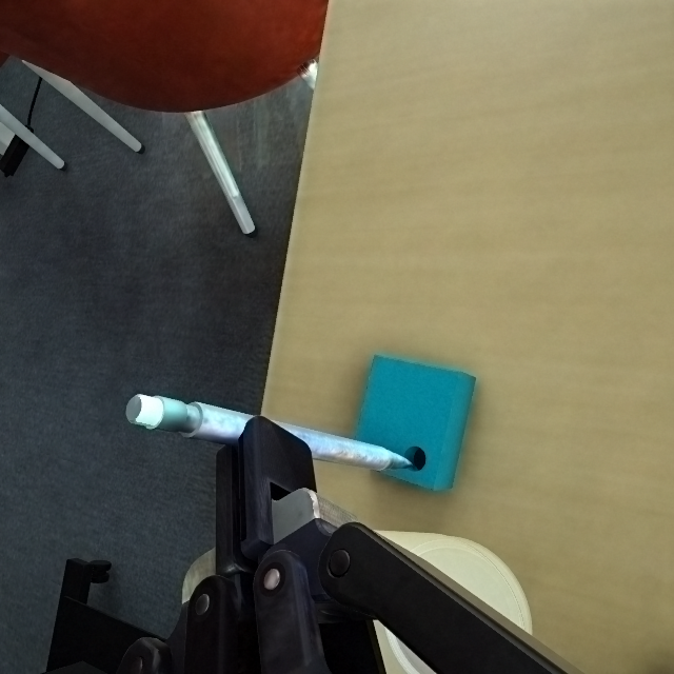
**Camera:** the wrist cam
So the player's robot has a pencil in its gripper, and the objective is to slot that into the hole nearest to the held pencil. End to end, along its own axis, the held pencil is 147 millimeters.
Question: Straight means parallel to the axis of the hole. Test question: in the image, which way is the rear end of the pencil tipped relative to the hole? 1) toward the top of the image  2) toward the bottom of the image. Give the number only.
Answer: 1

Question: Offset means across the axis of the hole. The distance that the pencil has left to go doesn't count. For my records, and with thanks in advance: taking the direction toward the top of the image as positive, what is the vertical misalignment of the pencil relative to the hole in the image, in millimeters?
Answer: -2.8 mm
